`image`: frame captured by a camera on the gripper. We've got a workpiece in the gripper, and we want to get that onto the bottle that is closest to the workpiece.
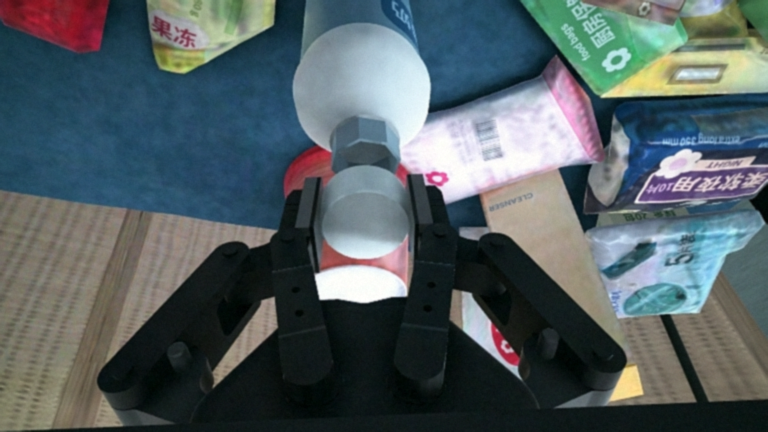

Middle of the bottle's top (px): (366, 164)
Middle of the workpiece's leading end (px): (364, 201)
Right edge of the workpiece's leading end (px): (407, 199)
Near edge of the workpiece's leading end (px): (362, 165)
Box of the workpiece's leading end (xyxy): [321, 165, 406, 233]
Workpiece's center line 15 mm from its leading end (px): (365, 224)
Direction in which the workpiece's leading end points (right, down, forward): [-0.05, -0.62, 0.78]
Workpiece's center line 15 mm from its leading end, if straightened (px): (366, 229)
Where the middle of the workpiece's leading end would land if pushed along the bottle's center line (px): (363, 174)
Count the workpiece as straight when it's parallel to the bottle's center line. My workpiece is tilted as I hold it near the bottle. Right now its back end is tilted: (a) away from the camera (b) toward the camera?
b
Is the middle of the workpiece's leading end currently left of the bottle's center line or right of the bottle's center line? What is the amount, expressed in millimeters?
Left, 1.4 mm
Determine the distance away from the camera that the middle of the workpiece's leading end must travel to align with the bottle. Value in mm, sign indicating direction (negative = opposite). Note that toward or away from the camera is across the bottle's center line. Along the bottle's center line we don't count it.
-5.7
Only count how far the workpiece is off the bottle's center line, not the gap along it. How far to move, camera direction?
5.7 mm toward the camera.
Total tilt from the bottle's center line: 12°
